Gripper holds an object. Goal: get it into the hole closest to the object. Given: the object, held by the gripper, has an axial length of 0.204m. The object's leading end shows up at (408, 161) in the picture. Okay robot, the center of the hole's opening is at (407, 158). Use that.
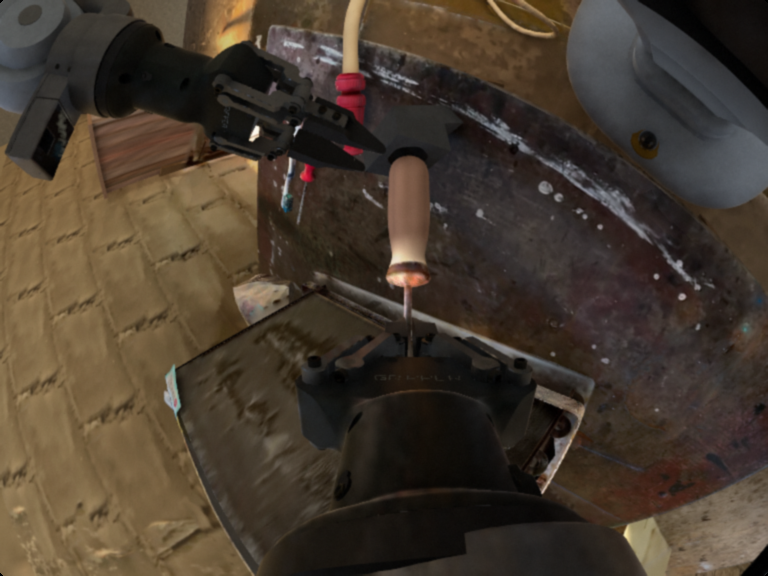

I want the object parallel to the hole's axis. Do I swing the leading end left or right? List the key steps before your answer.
Leading end at (408, 161)
50 mm back along its center line: (409, 215)
If it were straight, that would be at (417, 215)
The difference has a component of 7.8 px left
At about 1.32 px/mm, that's 7.8 / 1.32 = 5.9 mm
Its tail end leans asin(5.9 / 50) = 7° that way, so its leading end points right
Answer: Left
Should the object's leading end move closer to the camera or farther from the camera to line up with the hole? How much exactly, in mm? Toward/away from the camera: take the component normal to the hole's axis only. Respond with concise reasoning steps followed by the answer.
Leading end at (408, 161), hole at (407, 158)
Gap along the axis ≈ 3.8 mm
Pushed straight in, it lands at (408, 158)
Its miss has a component of 0.1 px farther from the camera
Scale that way ≈ 0.67 px/mm
Offset = 0.1 / 0.67 = 0.1 mm
Answer: Closer, 0.1 mm
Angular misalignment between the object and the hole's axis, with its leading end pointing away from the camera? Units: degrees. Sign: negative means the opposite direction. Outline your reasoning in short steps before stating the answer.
Leading end at (408, 161)
50 mm back along its center line: (409, 215)
If it were straight, that would be at (417, 215)
The difference has a component of 0.6 px closer to the camera
At about 0.54 px/mm, that's 0.6 / 0.54 = 1.1 mm
Its tail end leans asin(1.1 / 50) = 1° that way, so its leading end points farther from the camera
Answer: 1
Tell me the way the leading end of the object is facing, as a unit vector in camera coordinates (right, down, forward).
[0.02, -0.97, 0.22]
